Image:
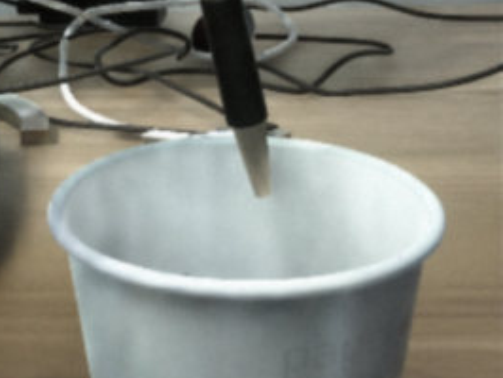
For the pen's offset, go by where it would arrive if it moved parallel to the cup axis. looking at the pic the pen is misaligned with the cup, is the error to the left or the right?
to the right
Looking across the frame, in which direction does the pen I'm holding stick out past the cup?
To the right.
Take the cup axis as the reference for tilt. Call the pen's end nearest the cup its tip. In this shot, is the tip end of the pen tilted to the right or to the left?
It's tilted to the right.
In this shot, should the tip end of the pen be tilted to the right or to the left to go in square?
It should be tilted to the left.
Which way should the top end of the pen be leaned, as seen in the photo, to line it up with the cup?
Right
